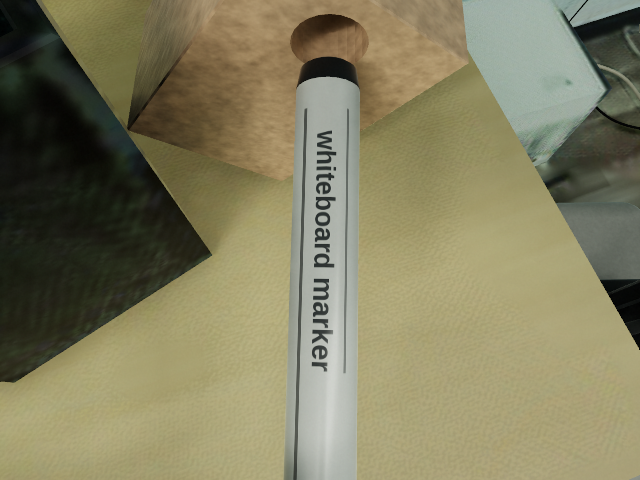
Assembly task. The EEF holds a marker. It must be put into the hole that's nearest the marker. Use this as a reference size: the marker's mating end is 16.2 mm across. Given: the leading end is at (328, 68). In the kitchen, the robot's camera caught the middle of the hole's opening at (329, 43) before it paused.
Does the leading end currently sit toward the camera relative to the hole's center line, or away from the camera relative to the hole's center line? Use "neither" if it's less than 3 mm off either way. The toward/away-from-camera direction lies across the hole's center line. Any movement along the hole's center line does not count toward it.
neither

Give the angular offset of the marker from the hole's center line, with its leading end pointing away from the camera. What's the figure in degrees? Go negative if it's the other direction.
-9

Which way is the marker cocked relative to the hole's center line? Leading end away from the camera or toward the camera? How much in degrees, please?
Toward, 9°

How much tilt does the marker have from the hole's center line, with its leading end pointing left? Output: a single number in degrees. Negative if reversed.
-1
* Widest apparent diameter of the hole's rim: 79 px
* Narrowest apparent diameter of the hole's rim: 56 px
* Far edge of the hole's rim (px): (329, 69)
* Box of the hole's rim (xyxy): [290, 13, 368, 69]
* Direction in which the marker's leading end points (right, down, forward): [0.02, -0.98, 0.18]
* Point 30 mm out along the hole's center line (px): (328, 143)
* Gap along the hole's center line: 9 mm
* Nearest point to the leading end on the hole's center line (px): (329, 73)
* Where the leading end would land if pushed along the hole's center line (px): (328, 39)
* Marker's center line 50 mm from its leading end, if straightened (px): (327, 255)
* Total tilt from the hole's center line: 9°
